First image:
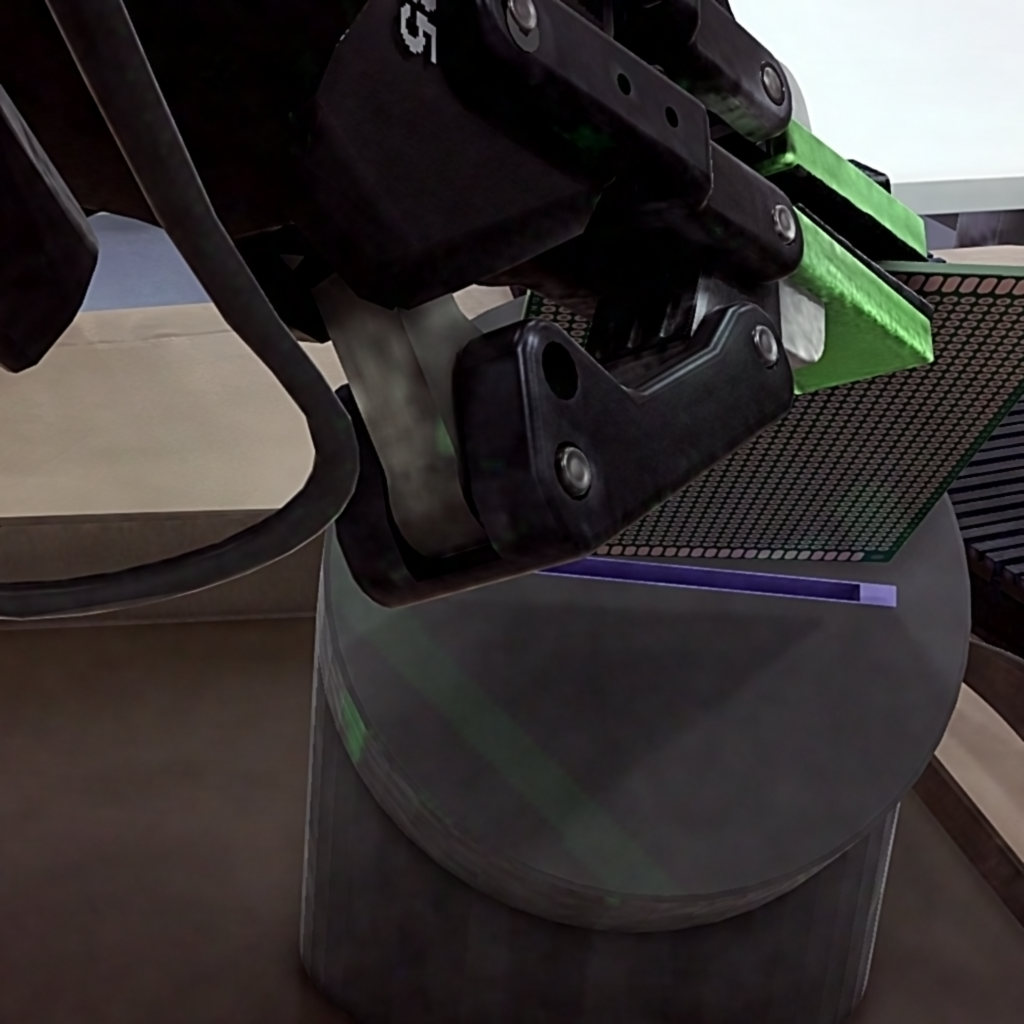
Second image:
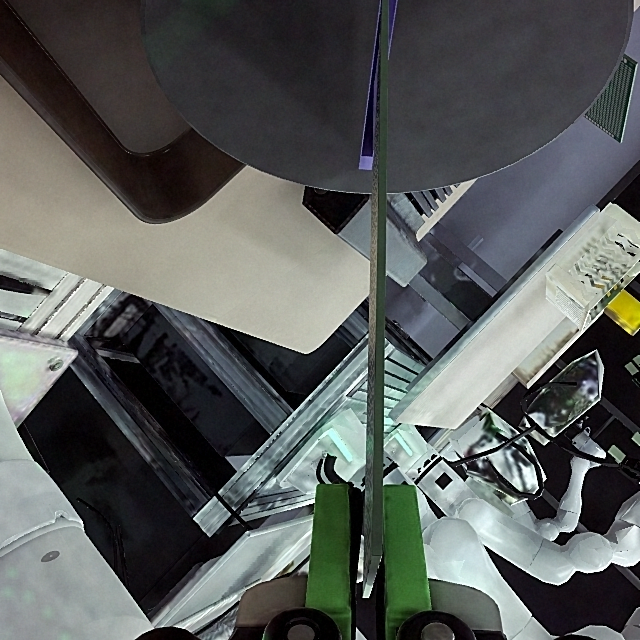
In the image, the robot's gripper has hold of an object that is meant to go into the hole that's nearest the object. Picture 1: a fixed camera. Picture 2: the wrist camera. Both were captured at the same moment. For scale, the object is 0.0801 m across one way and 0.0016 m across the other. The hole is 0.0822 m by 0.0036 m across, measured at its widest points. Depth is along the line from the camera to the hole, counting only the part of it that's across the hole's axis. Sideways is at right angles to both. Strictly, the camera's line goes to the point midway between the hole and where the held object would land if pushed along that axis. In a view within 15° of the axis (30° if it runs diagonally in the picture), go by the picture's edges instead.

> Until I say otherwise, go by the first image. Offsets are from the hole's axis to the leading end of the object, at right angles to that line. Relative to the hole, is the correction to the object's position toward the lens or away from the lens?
Toward the lens

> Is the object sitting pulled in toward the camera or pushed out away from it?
Pushed out away from the camera, 2 mm.

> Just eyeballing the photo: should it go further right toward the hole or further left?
It should go further left.

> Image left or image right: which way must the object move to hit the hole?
Image left

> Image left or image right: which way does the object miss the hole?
Image right

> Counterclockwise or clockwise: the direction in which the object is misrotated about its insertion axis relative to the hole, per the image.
counterclockwise
